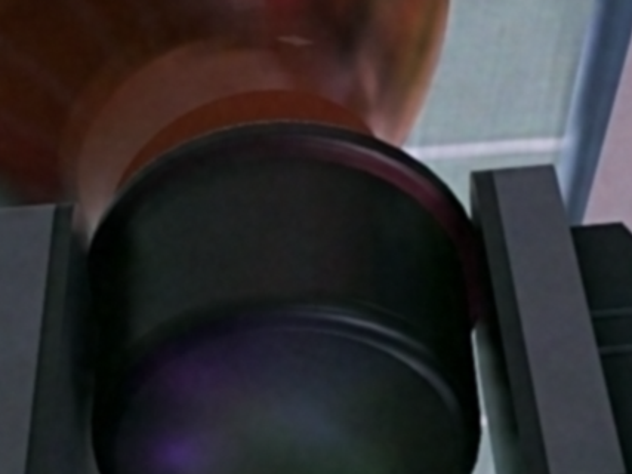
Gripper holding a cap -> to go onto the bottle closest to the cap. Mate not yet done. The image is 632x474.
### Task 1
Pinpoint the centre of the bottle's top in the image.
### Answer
(251, 211)
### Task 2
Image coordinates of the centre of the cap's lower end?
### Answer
(285, 278)
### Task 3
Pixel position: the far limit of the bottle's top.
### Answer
(292, 310)
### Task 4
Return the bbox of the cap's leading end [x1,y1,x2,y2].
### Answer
[86, 119, 481, 418]
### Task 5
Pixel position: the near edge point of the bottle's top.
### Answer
(205, 101)
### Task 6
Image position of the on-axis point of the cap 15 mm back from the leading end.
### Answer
(286, 401)
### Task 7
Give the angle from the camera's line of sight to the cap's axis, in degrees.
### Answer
40.6
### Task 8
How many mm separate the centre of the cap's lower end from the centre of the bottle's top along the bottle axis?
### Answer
12.5 mm
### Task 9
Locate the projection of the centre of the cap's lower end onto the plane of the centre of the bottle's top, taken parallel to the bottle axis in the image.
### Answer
(249, 191)
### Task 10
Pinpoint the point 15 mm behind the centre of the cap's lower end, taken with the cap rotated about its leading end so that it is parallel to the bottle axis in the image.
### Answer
(333, 395)
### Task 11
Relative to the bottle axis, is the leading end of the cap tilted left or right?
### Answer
Right
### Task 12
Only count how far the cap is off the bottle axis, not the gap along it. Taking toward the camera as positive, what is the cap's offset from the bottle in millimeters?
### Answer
2.2 mm
